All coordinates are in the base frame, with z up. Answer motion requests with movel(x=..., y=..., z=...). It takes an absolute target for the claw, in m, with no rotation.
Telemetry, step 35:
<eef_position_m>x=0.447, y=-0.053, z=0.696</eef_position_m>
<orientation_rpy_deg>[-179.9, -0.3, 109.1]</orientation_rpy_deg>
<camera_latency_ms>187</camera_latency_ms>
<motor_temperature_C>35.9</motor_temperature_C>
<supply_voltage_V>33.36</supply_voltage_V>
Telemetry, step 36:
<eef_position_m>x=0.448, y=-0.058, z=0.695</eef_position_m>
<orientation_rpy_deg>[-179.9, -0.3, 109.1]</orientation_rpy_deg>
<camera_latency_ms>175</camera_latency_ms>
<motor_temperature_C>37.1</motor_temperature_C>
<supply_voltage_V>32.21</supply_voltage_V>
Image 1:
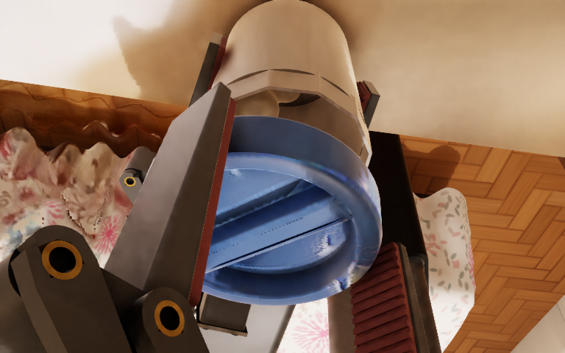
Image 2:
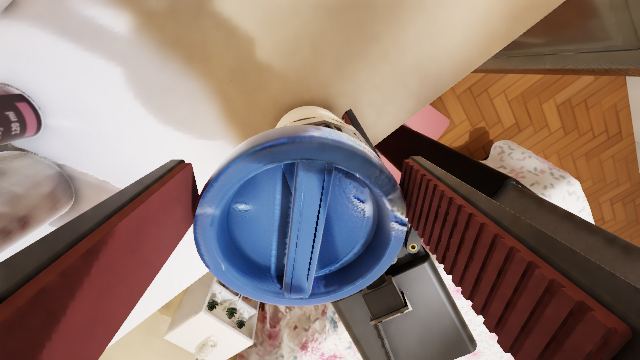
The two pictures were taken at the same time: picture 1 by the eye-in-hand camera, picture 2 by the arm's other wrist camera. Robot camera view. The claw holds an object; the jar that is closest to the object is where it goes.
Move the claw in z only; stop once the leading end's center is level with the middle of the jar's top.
movel(x=0.448, y=-0.058, z=0.660)

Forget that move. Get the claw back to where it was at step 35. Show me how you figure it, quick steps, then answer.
Now at x=0.448, y=-0.058, z=0.695
Move by x=-0.001, y=0.005, z=0.001
x: 0.448 - 0.001 = 0.447
y: -0.058 + 0.005 = -0.053
z: 0.695 + 0.001 = 0.696
=> movel(x=0.447, y=-0.053, z=0.696)

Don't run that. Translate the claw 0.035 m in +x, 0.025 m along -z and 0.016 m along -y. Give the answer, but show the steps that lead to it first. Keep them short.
Now at x=0.448, y=-0.058, z=0.695
Move by x=0.035, y=-0.016, z=-0.025
x: 0.448 + 0.035 = 0.483
y: -0.058 - 0.016 = -0.074
z: 0.695 - 0.025 = 0.670
=> movel(x=0.483, y=-0.074, z=0.670)
